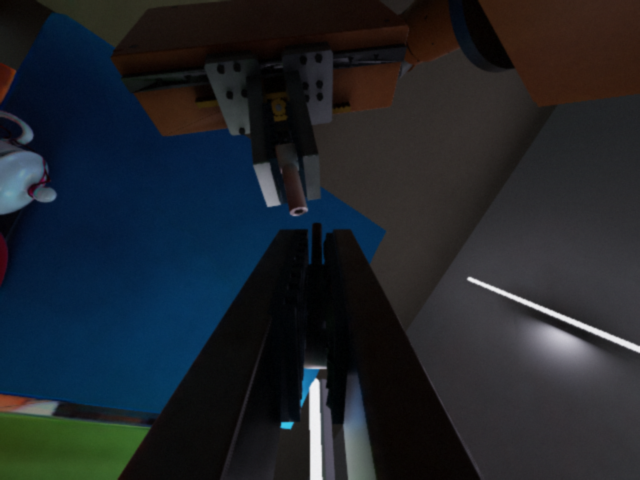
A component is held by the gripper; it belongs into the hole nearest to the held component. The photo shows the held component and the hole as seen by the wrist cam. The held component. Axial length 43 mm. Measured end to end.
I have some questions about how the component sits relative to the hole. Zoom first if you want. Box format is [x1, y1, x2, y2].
[250, 160, 400, 310]
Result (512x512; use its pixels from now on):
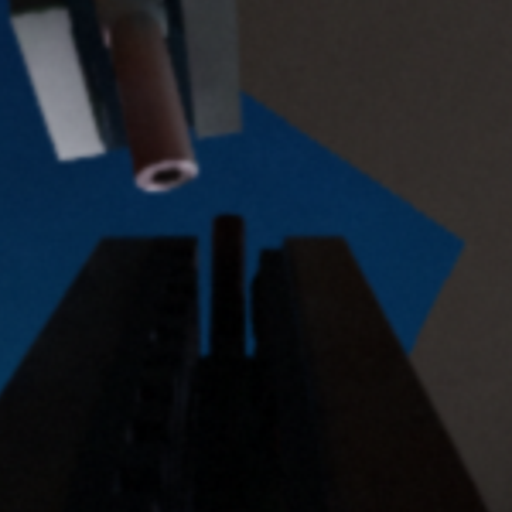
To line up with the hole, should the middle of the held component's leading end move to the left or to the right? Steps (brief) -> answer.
Leading end at (228, 218), hole at (166, 175)
Gap along the axis ≈ 6.0 mm
Pushed straight in, it lands at (218, 165)
Its miss has a component of 52.4 px to the right
Scale that way ≈ 9.83 px/mm
Offset = 52.4 / 9.83 = 5.3 mm
Final answer: left
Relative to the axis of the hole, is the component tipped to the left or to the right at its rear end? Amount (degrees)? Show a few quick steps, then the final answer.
Leading end at (228, 218)
20 mm back along its center line: (226, 419)
If it were straight, that would be at (268, 416)
The difference has a component of 41.2 px to the left
At about 11.1 px/mm, that's 41.2 / 11.1 = 3.7 mm
Its rear end leans asin(3.7 / 20) = 11° that way, so its leading end points to the right
Final answer: 11 degrees left
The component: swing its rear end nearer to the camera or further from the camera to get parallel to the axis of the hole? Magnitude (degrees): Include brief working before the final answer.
If it were straight, the component would be seen about 66° from end-on
It's seen about 64° from end-on
Its rear end leans 66 - 64 = 2° nearer to the camera, so its leading end points further from the camera
Final answer: 2 degrees further
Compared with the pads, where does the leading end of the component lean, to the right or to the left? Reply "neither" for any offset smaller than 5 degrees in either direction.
neither
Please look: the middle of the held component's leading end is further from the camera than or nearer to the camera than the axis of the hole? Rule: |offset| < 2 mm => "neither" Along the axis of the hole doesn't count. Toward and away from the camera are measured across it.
neither
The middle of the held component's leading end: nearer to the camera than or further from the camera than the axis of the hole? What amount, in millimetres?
0.1 mm nearer
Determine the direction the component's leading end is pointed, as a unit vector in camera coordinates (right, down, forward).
[0.00, -0.93, 0.37]
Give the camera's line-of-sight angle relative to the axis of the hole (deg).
62
